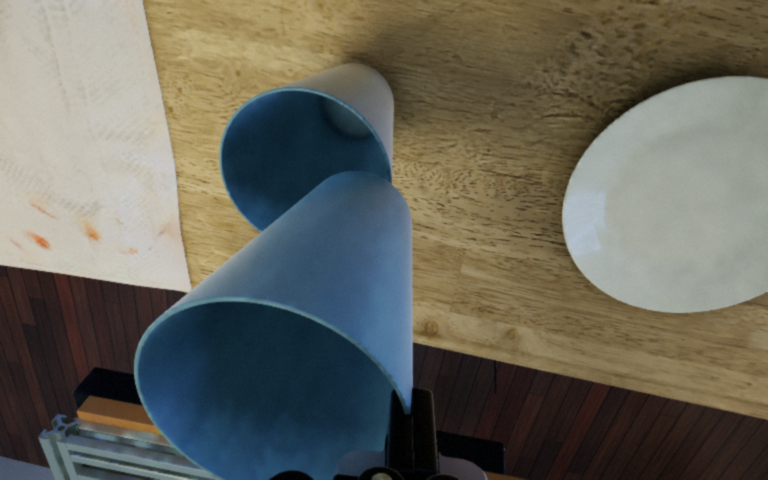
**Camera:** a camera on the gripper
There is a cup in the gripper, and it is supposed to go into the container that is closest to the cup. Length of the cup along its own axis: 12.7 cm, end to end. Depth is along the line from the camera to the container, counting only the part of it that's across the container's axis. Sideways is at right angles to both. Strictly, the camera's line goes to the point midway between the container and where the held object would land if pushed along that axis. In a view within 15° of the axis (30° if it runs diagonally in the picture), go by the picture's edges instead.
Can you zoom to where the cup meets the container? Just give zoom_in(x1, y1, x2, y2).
zoom_in(190, 20, 650, 480)
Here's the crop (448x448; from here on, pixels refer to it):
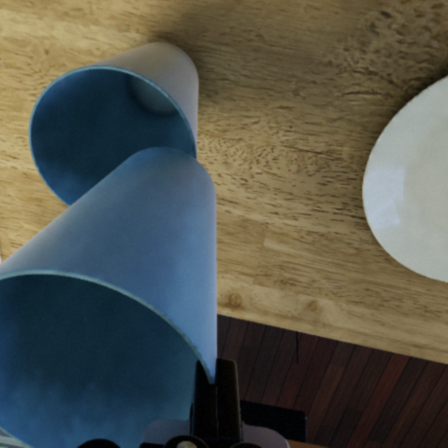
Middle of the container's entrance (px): (110, 152)
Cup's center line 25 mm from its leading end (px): (154, 217)
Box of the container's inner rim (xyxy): [32, 69, 193, 223]
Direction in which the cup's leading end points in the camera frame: [0.18, -0.50, 0.84]
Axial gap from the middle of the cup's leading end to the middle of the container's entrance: 1.4 mm
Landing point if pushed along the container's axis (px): (166, 191)
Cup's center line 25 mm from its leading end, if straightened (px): (155, 217)
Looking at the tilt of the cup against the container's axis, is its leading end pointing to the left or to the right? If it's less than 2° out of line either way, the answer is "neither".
neither
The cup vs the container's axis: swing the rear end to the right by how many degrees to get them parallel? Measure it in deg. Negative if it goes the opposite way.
1
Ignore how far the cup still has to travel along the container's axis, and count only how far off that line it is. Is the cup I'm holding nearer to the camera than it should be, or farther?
It's farther than it should be.
